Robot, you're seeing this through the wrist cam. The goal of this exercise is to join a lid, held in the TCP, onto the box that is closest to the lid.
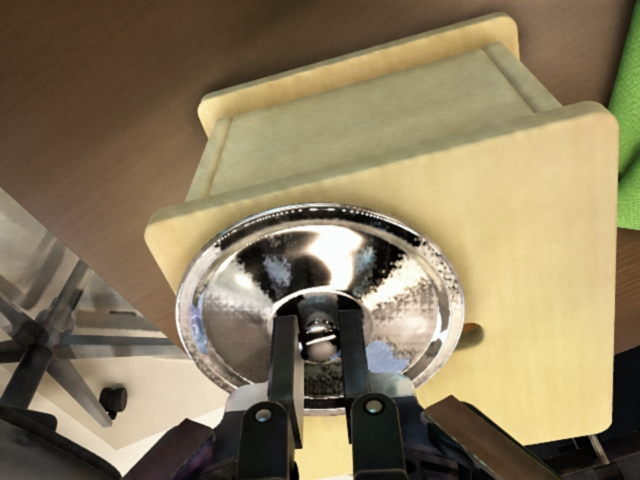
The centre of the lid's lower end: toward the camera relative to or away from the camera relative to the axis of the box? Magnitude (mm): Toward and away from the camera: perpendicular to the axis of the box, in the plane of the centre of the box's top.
toward, 23 mm
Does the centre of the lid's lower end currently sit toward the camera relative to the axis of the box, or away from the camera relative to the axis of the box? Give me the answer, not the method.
toward
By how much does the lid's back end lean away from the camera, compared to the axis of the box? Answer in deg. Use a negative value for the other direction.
+1
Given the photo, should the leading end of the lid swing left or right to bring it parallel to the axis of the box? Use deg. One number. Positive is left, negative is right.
0
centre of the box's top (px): (408, 344)
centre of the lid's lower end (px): (320, 321)
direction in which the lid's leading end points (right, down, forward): [-0.01, -0.58, 0.81]
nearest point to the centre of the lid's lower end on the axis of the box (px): (411, 359)
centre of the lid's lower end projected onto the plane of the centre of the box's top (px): (320, 306)
